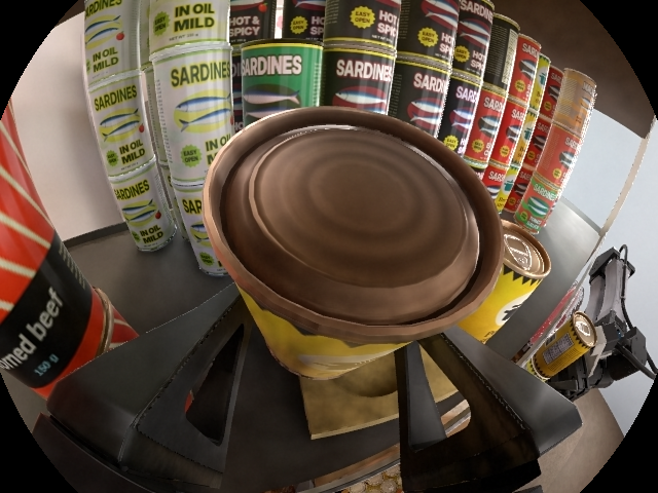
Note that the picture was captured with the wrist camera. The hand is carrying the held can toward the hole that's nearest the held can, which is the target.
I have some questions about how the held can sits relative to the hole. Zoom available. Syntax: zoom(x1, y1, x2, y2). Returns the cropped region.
zoom(90, 10, 500, 420)
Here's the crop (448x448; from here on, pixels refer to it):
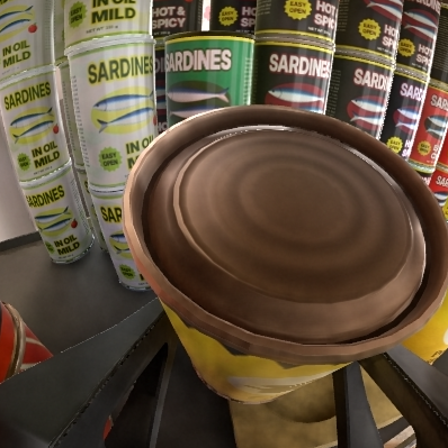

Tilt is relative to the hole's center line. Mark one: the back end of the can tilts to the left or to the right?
right

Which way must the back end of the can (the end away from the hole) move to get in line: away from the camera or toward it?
Away from the camera

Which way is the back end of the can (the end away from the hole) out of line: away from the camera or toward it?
Toward it
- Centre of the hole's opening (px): (306, 369)
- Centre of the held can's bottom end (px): (251, 342)
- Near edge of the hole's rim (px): (294, 421)
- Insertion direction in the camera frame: [-0.07, 0.75, 0.65]
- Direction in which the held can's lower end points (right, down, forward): [-0.13, 0.56, 0.82]
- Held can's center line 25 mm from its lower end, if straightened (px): (254, 306)
